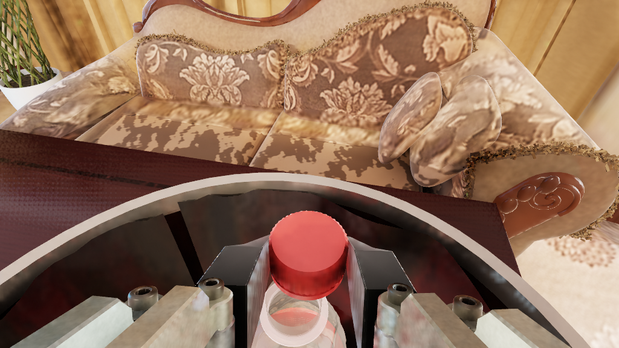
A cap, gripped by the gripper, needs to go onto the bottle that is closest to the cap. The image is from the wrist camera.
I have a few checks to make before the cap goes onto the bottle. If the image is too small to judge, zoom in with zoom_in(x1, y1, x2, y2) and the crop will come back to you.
zoom_in(220, 148, 420, 348)
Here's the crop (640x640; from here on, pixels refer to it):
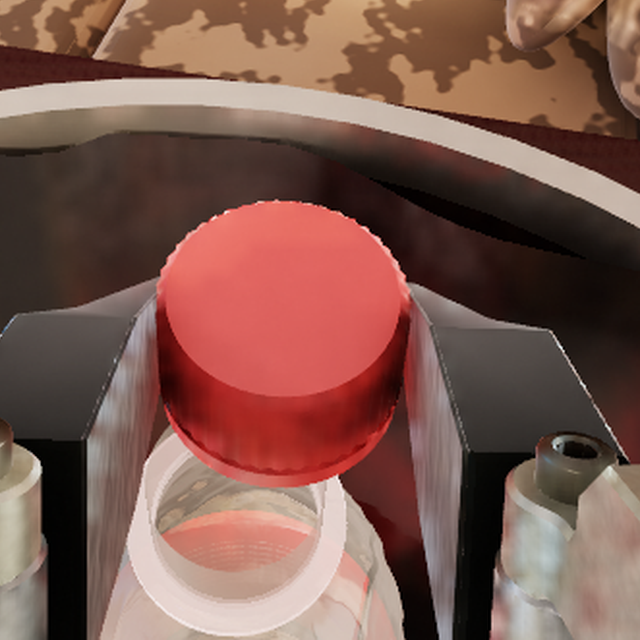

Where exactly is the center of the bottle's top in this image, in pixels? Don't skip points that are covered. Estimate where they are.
(236, 512)

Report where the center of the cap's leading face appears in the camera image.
(279, 372)

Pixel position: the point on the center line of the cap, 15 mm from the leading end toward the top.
(282, 303)

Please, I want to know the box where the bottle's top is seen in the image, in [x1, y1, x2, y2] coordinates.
[124, 411, 346, 631]

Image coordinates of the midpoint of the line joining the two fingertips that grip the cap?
(282, 299)

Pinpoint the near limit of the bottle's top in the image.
(234, 633)

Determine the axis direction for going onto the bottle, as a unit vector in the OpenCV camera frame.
[-0.02, 0.74, 0.67]

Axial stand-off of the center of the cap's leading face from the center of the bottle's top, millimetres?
31.8 mm

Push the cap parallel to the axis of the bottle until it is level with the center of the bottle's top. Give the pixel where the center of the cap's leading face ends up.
(275, 488)

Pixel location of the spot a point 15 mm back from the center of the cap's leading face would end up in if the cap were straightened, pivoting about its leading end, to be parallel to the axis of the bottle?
(282, 302)

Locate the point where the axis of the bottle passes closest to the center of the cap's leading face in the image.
(233, 398)

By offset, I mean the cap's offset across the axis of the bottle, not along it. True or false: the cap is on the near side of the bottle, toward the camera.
False

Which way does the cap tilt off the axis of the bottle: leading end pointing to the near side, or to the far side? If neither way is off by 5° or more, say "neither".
neither
